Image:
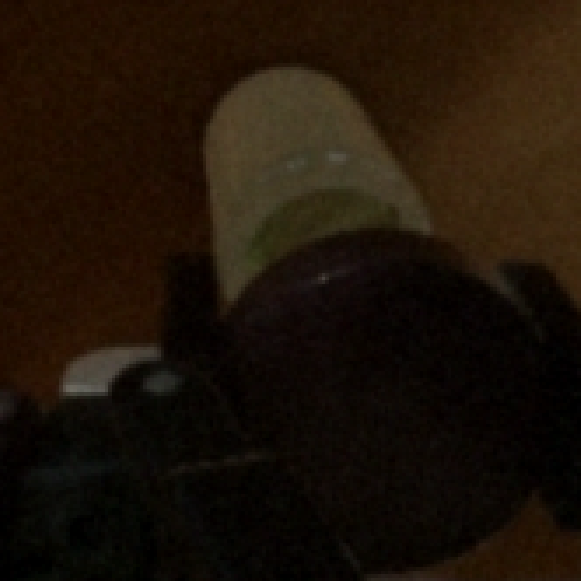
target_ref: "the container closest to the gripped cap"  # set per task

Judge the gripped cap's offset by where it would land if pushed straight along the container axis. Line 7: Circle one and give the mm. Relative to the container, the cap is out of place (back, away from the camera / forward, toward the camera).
Forward, toward the camera, 6.9 mm
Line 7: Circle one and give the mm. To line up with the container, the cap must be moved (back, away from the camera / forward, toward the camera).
Back, away from the camera, 6.9 mm
